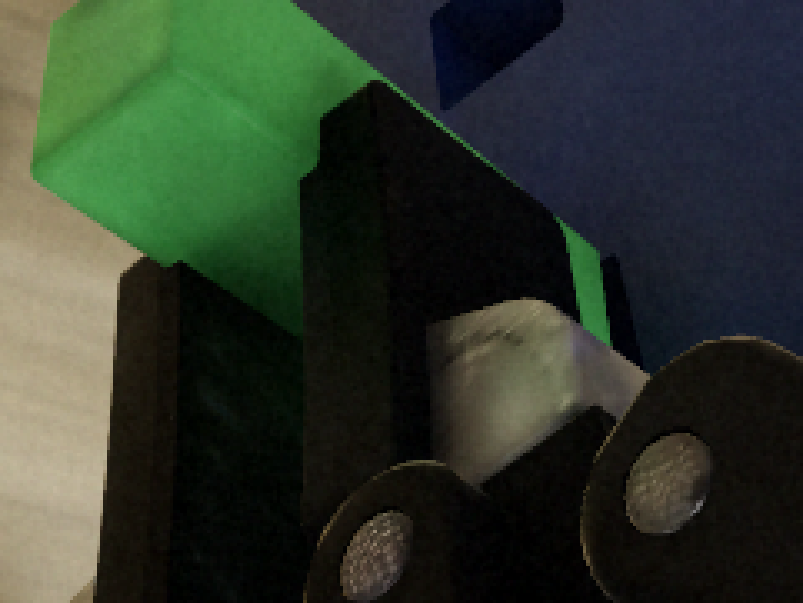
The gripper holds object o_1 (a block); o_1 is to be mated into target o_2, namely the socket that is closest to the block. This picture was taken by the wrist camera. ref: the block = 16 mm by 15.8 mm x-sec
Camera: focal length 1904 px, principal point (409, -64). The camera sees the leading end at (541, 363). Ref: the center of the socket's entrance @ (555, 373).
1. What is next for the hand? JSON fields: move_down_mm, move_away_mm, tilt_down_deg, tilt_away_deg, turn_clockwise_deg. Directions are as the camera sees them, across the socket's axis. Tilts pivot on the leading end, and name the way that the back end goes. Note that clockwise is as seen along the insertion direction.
{"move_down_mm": -0.1, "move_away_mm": 0.4, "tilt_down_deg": 0, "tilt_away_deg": 0, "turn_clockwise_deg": -5}

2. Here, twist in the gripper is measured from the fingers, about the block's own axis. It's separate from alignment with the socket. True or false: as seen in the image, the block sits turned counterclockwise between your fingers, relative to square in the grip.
False

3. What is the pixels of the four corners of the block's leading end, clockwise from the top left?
(467, 332), (606, 249), (625, 399), (474, 482)

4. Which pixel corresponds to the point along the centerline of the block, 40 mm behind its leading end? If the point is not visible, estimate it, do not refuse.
(193, 112)

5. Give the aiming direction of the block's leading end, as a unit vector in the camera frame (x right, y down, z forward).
[0.67, 0.57, 0.47]

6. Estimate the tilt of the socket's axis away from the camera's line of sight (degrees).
51 deg

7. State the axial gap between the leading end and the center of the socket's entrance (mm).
2.2 mm

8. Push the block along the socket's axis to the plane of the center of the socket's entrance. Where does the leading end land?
(558, 375)

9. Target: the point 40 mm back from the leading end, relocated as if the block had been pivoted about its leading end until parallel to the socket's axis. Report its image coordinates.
(192, 109)

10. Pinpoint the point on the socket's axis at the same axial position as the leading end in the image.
(539, 360)

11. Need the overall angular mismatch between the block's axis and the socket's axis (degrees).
0 deg
